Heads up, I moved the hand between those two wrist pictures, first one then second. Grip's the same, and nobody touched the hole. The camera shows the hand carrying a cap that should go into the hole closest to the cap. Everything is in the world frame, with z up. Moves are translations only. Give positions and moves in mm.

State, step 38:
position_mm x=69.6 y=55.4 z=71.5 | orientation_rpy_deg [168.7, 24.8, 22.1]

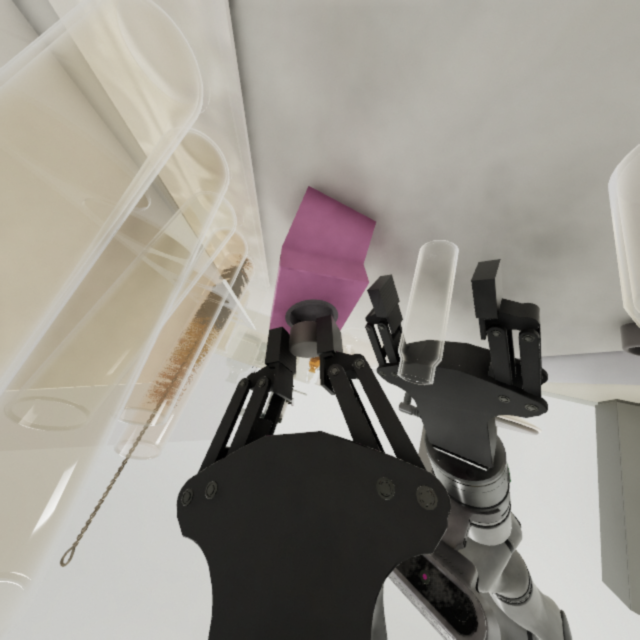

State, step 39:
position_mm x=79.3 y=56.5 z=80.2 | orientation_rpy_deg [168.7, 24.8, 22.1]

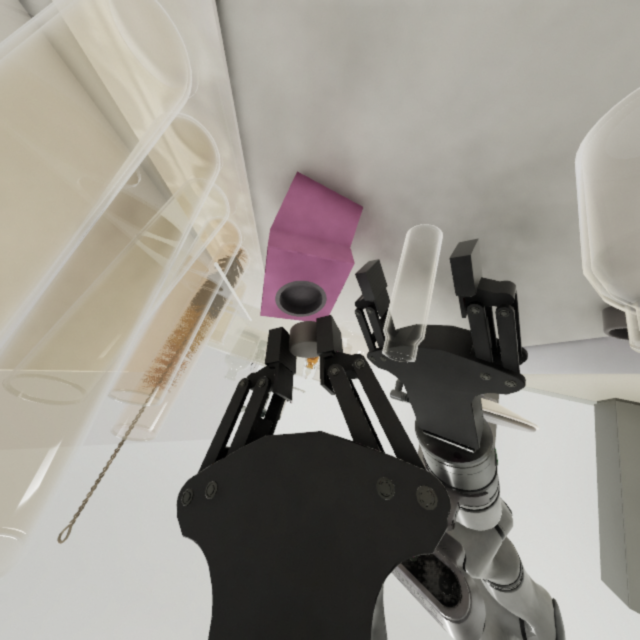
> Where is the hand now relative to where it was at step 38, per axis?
x=9.7 y=1.1 z=8.7
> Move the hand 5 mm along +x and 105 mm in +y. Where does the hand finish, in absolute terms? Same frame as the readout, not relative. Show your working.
Now at x=79.3 y=56.5 z=80.2
Move by x=5.0 y=105.0 z=0.0
x: 79.3 + 5.0 = 84.3
y: 56.5 + 105.0 = 161.5
z: 80.2 + 0.0 = 80.2
Answer: x=84.3 y=161.5 z=80.2
